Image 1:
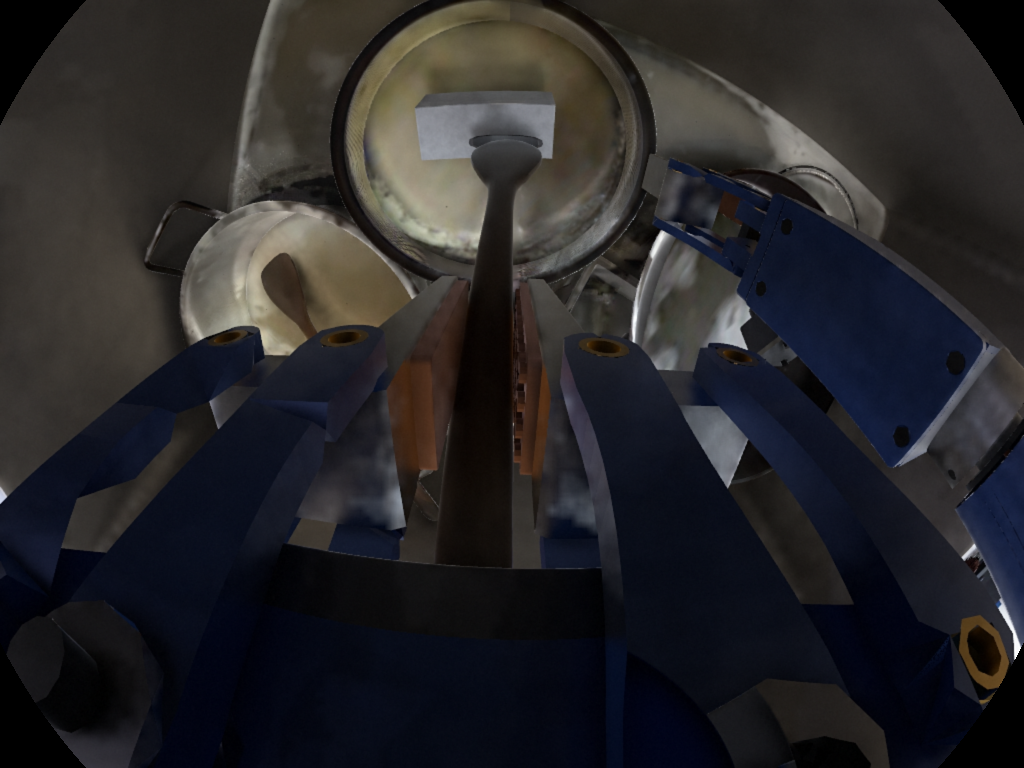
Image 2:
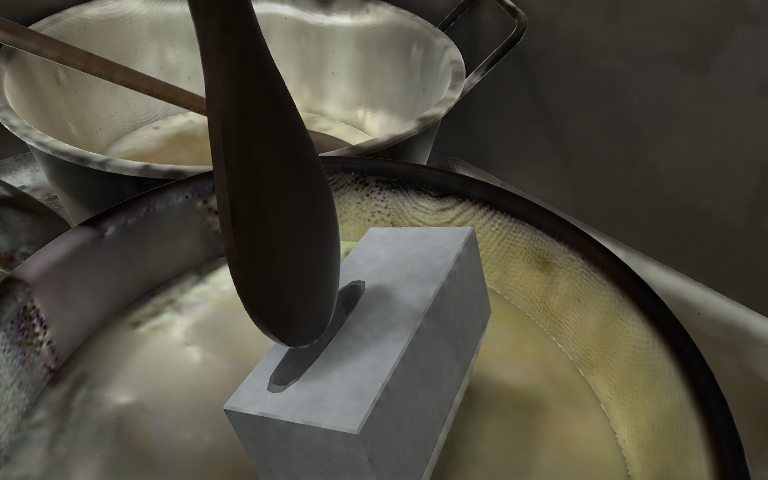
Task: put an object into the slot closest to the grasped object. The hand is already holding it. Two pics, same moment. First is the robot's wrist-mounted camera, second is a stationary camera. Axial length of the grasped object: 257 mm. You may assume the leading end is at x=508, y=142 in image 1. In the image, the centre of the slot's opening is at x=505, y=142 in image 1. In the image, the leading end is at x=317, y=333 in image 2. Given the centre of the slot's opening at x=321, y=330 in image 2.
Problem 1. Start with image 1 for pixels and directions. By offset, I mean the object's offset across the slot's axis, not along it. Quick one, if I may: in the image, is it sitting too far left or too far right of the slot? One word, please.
right
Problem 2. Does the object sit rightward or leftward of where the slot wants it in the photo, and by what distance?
Rightward, 1.6 mm
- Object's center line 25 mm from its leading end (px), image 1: x=507, y=154
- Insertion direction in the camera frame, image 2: [0.25, 0.85, 0.47]
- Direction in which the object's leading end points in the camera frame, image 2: [0.18, 0.84, 0.51]
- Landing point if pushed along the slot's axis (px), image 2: x=317, y=334
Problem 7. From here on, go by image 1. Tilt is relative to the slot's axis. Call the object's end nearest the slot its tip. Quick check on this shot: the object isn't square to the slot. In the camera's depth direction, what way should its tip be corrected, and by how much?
Toward the camera, 5°
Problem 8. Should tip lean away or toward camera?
toward
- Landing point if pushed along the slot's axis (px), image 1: x=508, y=142
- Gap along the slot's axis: 0.2 mm
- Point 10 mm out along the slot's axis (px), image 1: x=505, y=148
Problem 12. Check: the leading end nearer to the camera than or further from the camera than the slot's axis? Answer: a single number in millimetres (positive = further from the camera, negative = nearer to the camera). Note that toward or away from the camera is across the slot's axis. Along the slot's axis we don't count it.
0.0
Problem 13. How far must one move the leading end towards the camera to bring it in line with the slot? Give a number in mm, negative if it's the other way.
0.0
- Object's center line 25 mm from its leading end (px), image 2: x=292, y=251
